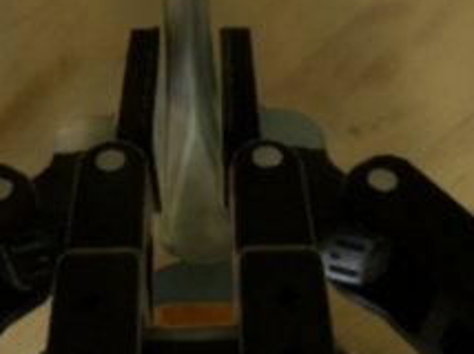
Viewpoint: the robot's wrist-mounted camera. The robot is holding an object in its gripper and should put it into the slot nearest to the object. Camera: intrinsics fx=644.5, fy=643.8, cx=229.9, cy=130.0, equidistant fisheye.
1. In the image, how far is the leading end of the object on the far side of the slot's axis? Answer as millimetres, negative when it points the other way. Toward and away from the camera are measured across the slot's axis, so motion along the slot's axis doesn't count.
11.5
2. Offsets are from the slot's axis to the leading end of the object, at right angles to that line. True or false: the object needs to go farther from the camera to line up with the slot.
False
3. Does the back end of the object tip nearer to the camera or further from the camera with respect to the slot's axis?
Nearer
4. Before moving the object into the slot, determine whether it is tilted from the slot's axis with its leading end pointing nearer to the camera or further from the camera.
Further
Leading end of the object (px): (203, 260)
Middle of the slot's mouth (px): (206, 314)
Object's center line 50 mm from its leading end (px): (194, 143)
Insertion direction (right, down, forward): [0.01, 0.87, 0.50]
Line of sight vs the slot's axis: 44 degrees
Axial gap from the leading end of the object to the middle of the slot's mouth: 12.2 mm
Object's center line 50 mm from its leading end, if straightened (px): (196, 120)
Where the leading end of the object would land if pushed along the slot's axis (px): (204, 288)
